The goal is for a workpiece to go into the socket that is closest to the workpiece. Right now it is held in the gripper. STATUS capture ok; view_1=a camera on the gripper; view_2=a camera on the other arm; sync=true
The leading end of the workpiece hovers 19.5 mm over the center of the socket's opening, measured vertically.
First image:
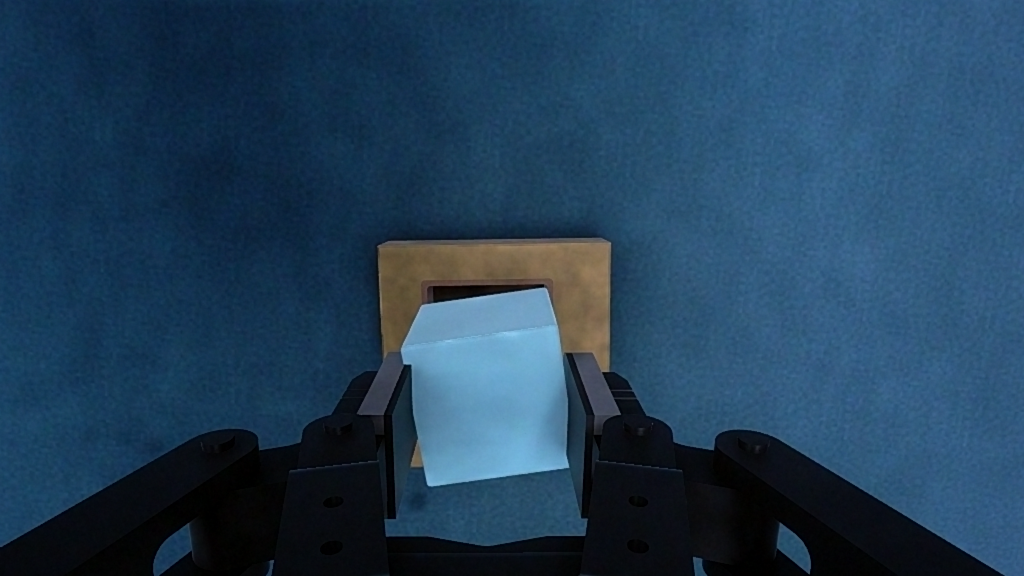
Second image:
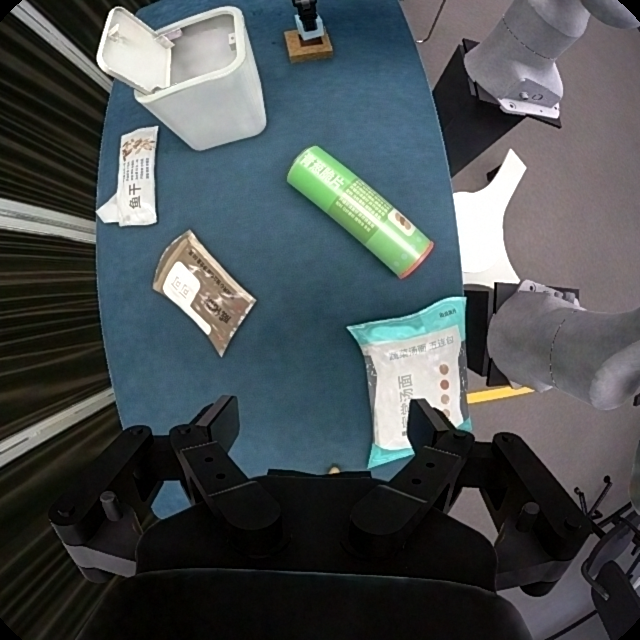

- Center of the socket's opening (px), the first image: (488, 343)
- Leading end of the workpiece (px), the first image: (492, 354)
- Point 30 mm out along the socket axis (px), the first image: (485, 370)
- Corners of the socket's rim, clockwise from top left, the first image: (426, 286), (547, 284), (547, 398), (431, 401)
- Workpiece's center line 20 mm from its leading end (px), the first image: (491, 381)
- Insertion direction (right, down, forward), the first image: [-0.02, -0.16, 0.99]
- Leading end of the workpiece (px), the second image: (310, 32)
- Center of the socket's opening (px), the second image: (310, 38)
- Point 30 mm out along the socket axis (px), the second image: (309, 27)
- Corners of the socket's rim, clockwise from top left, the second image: (298, 34), (319, 31), (323, 44), (301, 46)
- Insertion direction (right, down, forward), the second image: [0.02, -0.11, 0.99]
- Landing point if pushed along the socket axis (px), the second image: (311, 39)
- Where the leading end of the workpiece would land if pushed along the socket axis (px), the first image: (493, 338)
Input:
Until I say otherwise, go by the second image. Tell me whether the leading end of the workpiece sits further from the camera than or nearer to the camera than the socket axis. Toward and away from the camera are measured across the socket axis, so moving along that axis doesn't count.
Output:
Nearer
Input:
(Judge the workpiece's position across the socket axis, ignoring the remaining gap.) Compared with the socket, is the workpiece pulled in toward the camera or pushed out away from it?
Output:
Pulled in
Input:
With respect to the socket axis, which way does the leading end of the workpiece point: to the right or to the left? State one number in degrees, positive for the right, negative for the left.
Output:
+4.8
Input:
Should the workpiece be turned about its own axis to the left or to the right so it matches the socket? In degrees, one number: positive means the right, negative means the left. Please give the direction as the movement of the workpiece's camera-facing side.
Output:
-7.4
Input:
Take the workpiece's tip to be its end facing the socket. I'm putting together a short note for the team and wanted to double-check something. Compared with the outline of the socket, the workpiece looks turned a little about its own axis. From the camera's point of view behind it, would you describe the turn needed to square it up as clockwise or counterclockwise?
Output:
Clockwise
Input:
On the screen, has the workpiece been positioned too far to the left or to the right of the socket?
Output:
It has been positioned too far to the right.
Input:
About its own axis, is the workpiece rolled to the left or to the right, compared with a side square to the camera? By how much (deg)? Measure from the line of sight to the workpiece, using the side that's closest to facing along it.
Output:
10.7° right
